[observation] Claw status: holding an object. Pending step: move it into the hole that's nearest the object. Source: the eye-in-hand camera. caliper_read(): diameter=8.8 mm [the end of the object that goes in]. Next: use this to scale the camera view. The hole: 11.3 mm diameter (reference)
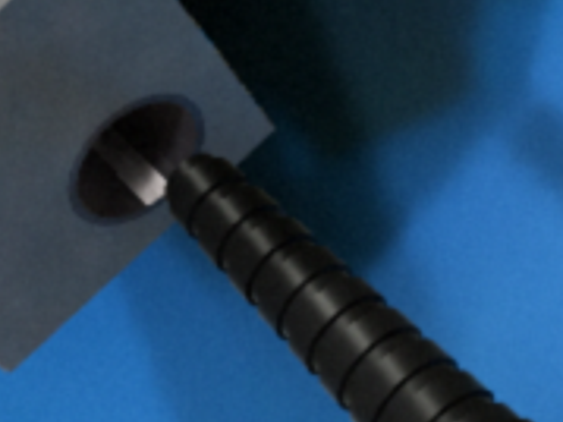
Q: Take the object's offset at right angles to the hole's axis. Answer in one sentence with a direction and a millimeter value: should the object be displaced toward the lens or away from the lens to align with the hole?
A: It should be displaced 2.5 mm toward the lens.
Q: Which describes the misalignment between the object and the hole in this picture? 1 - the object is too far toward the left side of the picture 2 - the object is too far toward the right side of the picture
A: 2
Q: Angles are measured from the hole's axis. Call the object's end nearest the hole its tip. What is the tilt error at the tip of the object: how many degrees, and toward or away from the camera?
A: 4° toward the camera
